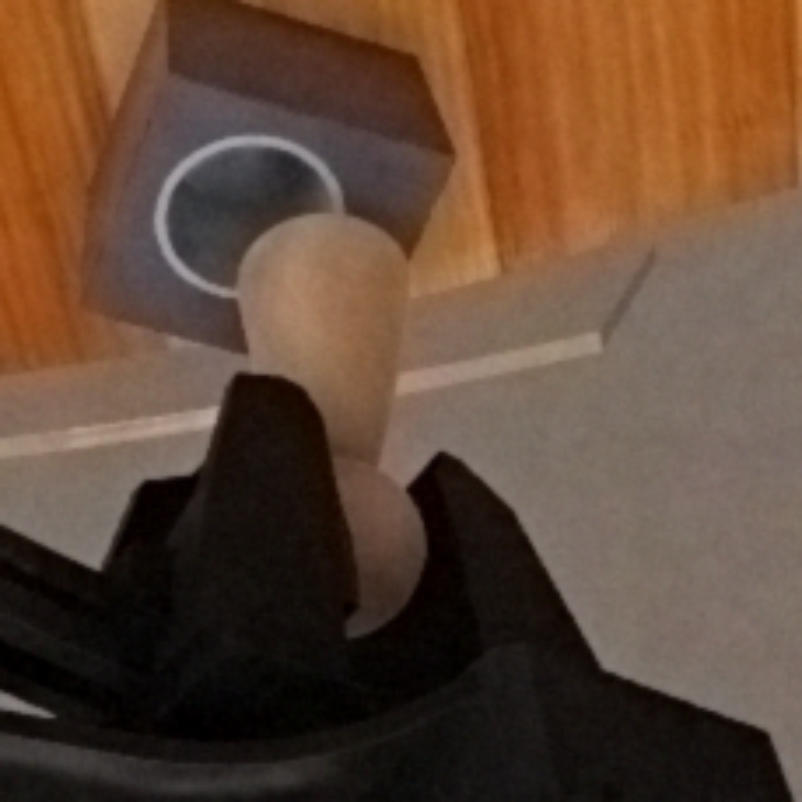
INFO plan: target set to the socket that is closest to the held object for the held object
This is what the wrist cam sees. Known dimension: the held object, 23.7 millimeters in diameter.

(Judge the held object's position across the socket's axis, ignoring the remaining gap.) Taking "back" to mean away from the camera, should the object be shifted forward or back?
forward
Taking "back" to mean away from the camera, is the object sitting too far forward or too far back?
too far back
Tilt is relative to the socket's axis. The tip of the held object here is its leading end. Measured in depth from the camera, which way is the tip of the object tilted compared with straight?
Toward the camera
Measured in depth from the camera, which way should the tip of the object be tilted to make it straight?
Away from the camera
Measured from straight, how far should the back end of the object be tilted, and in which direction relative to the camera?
3°, toward the camera
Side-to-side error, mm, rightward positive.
9 mm
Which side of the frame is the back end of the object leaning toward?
Left
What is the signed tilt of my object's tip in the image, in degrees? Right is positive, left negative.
5°
